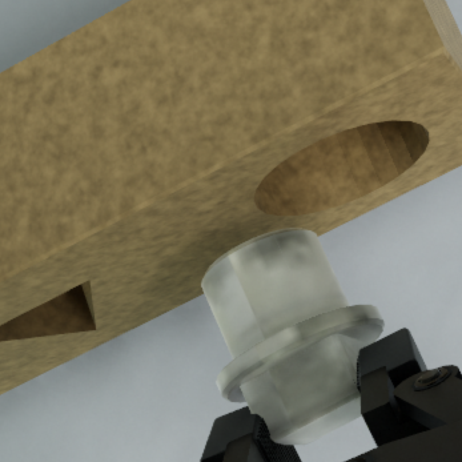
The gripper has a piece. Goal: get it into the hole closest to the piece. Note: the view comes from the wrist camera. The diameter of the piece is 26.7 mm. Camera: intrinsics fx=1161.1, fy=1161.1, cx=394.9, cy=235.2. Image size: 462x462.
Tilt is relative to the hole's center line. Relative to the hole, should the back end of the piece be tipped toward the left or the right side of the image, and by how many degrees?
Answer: Toward the left side, 3 degrees
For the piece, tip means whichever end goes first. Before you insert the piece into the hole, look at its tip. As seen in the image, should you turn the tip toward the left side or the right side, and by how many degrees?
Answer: The right side, 3 degrees
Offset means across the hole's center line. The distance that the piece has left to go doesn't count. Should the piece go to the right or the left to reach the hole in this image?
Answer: The right
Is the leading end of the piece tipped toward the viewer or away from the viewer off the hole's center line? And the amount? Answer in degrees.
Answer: Toward, 1 degree
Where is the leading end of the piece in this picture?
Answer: (257, 256)
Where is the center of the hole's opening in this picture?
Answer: (342, 170)
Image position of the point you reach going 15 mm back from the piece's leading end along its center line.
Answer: (296, 341)
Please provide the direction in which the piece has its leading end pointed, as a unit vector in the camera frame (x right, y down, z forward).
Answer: [-0.43, -0.86, 0.28]
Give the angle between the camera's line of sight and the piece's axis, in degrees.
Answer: 72 degrees
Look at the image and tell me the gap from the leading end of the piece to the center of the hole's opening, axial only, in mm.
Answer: 8 mm
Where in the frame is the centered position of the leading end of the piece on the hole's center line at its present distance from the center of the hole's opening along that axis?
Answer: (361, 216)
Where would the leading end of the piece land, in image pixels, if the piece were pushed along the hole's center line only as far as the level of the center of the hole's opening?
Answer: (239, 209)
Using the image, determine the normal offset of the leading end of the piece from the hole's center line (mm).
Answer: 17 mm
